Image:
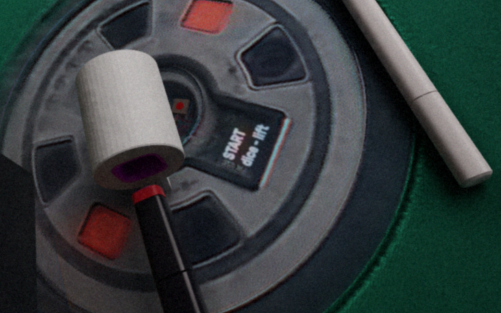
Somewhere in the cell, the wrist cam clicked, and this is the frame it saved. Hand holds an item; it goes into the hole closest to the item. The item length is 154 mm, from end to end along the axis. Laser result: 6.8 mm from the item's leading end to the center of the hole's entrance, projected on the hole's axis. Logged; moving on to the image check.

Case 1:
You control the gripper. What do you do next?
Tilt the item's rear end 4 deg left and 4 deg toward the camera, pivoting on its leading end. Shift the item 8.5 mm toward the camera. Then push it straight in.

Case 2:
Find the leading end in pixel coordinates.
(146, 190)

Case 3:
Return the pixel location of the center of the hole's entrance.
(140, 168)

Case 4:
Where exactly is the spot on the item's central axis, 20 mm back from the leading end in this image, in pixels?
(161, 235)

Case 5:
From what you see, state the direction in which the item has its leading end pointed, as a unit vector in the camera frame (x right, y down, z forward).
[-0.32, -0.83, 0.45]

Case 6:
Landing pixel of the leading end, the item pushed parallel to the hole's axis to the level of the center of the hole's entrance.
(143, 176)

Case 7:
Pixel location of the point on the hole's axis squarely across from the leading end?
(143, 183)
